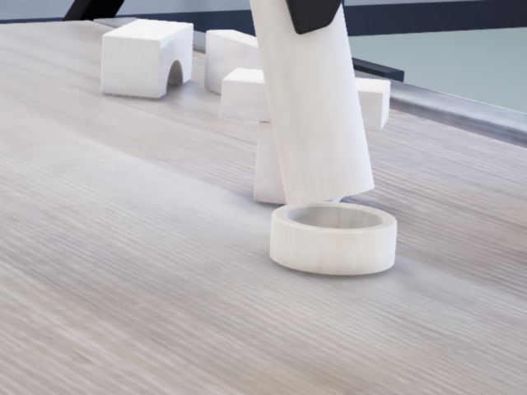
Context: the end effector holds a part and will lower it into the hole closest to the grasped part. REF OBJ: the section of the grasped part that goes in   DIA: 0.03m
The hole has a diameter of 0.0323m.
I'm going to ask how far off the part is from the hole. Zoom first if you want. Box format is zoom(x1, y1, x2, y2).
zoom(200, 30, 470, 300)
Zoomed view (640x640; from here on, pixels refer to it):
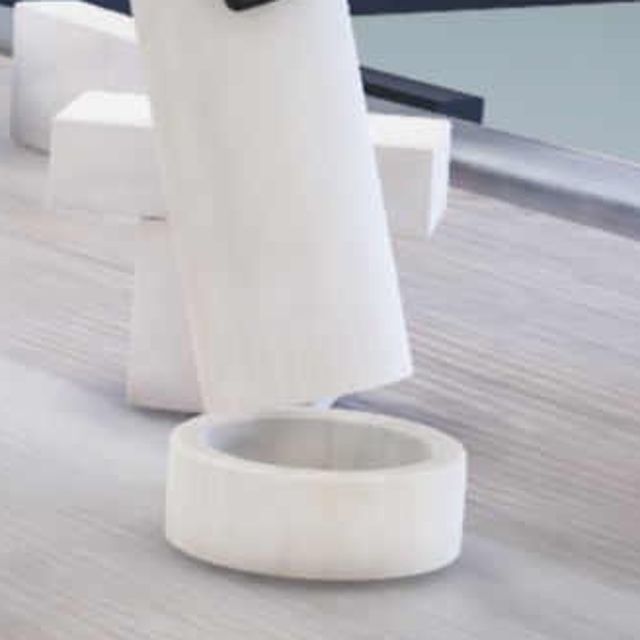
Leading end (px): (309, 391)
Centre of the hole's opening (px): (318, 439)
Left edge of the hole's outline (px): (200, 432)
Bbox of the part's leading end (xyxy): [205, 370, 413, 413]
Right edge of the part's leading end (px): (413, 373)
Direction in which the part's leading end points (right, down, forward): [0.18, 0.98, 0.09]
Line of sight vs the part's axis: 85 degrees
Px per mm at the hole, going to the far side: 1.7
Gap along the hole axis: 7.0 mm
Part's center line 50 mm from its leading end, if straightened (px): (330, 43)
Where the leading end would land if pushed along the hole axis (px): (306, 439)
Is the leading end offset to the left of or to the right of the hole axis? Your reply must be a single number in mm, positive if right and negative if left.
-1.8
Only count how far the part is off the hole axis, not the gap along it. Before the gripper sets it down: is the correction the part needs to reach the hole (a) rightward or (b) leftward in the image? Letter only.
a
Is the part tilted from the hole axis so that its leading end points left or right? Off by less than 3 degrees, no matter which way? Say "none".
Right
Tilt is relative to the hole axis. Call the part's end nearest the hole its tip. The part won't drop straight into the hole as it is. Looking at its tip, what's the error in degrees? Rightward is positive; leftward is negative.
+14°
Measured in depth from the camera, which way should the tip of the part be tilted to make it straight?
Away from the camera
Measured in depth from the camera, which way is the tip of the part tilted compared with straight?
Toward the camera
